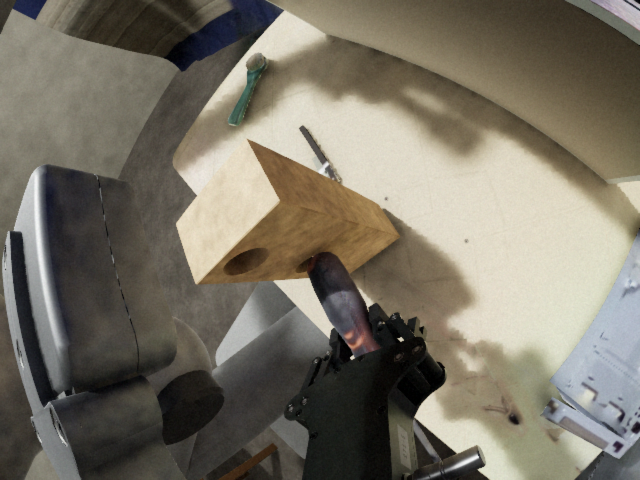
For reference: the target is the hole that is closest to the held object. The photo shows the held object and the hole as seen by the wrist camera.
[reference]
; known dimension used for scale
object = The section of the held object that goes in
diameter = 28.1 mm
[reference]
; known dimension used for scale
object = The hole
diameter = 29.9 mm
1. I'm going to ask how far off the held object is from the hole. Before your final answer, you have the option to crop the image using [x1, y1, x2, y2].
[220, 180, 400, 360]
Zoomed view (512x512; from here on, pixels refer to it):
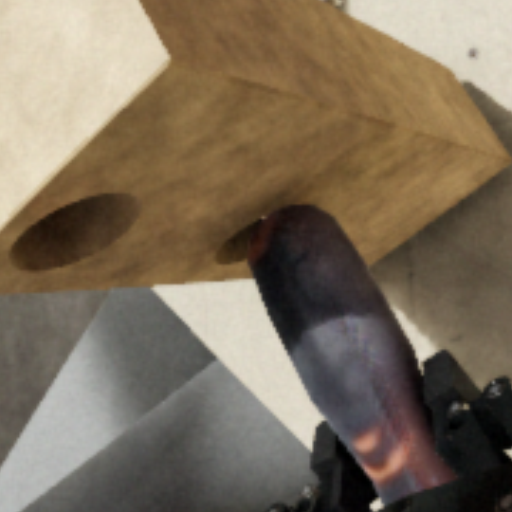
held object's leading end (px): x=276, y=214
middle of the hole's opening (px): x=262, y=236
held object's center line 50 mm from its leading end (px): x=370, y=383
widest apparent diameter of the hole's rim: 108 px
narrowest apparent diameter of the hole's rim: 31 px
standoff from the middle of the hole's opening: 1 mm
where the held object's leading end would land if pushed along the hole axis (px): x=274, y=211

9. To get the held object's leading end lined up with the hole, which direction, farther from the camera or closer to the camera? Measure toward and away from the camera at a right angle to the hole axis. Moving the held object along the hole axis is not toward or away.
farther

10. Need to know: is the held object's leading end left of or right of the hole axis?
right

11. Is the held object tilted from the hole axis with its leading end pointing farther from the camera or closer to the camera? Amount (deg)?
farther, 0.8 degrees

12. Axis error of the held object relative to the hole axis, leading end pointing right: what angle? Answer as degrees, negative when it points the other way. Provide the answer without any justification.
0.6

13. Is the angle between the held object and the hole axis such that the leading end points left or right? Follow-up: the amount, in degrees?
right, 0.6 degrees
